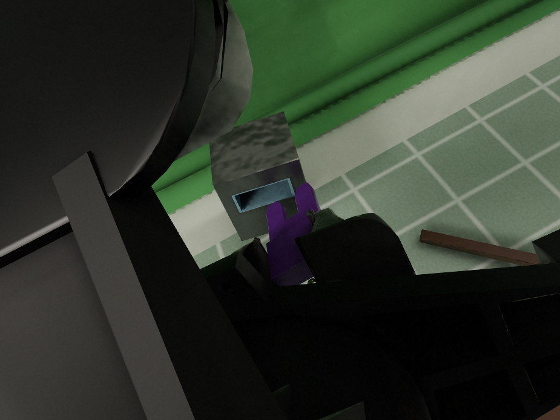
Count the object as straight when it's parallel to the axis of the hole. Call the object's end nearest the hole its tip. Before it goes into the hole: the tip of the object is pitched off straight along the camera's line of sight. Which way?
Away from the lens
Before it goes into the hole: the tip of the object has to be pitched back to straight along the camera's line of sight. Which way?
Toward the lens
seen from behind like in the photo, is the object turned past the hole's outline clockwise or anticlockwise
anticlockwise
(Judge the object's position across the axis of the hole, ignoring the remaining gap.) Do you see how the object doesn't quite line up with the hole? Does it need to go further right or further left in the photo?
It needs to go further left.
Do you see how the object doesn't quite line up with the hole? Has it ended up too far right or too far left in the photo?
It's ended up too far right.
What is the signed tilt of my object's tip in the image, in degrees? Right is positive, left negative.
2°
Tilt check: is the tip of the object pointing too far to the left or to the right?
right
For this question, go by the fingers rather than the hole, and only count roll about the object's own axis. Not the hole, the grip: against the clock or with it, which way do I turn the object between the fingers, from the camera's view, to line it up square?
with
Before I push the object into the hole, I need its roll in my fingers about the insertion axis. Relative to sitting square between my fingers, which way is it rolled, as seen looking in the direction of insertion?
Counterclockwise
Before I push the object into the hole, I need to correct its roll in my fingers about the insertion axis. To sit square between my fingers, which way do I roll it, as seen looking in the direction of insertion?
Clockwise
